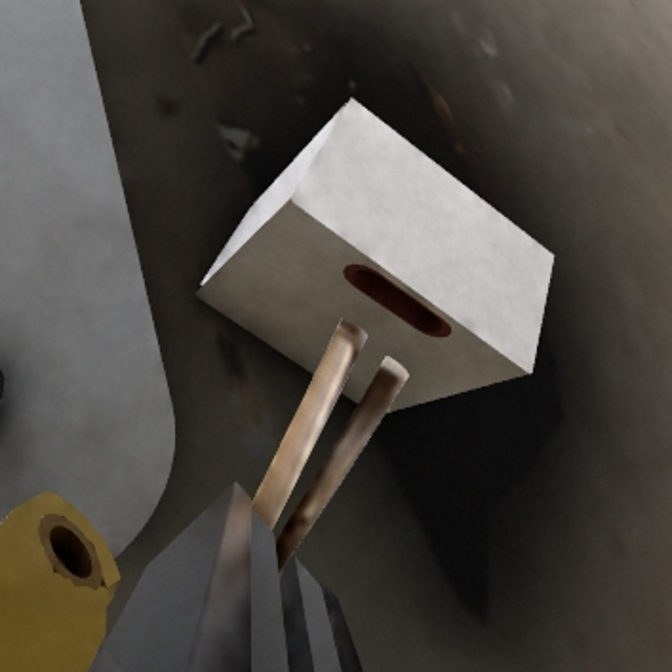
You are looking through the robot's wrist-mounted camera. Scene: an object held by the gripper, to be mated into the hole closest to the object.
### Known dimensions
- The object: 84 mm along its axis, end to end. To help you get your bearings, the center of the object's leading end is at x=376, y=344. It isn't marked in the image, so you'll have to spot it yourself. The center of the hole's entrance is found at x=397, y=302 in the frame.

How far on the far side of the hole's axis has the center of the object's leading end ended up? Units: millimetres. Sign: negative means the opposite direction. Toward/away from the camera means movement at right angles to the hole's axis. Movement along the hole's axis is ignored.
1.9

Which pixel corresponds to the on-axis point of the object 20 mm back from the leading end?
x=338, y=415

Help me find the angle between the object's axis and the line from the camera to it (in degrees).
63.3°

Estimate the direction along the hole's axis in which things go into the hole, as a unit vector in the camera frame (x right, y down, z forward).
[0.37, -0.69, 0.62]

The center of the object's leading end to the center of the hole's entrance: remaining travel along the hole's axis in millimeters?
12.3 mm

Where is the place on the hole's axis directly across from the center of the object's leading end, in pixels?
x=381, y=342

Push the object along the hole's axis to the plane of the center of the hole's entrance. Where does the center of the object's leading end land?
x=392, y=304
